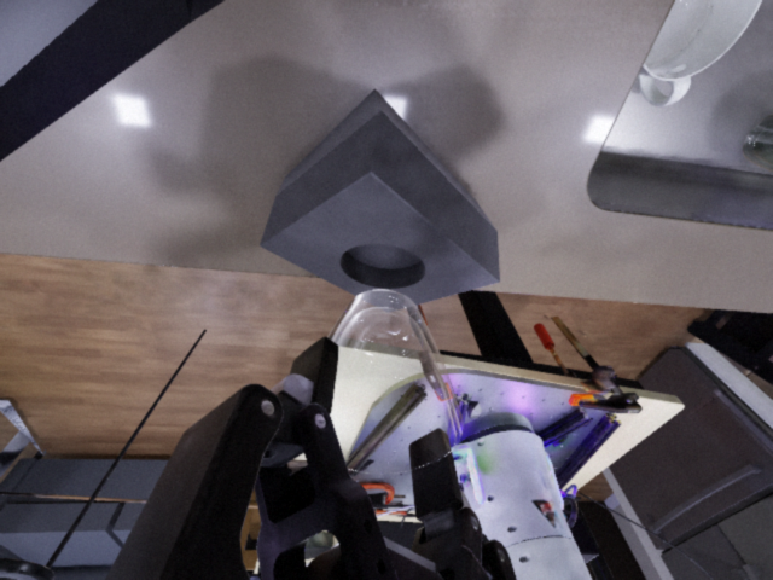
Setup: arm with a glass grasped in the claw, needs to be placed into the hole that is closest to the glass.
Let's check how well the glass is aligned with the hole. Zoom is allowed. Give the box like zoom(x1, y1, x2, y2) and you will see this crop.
zoom(170, 220, 520, 570)
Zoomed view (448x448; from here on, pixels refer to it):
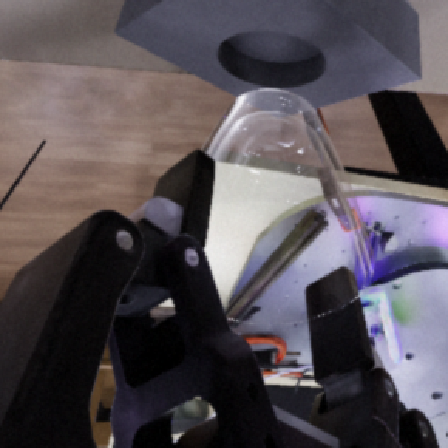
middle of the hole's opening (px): (271, 62)
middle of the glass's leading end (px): (270, 125)
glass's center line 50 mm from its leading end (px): (267, 208)
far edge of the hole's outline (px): (268, 87)
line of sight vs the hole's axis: 60°
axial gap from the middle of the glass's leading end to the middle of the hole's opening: 29.5 mm
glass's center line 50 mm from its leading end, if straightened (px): (257, 232)
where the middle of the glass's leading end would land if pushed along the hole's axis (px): (276, 72)

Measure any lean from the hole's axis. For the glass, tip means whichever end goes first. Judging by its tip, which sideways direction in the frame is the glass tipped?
Left

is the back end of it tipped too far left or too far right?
right

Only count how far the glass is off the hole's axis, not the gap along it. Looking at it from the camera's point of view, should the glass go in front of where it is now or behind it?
front

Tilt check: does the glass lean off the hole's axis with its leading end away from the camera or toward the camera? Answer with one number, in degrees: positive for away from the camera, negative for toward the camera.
+27

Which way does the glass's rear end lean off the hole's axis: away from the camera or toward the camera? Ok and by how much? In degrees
toward, 27°
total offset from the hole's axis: 9.6 mm
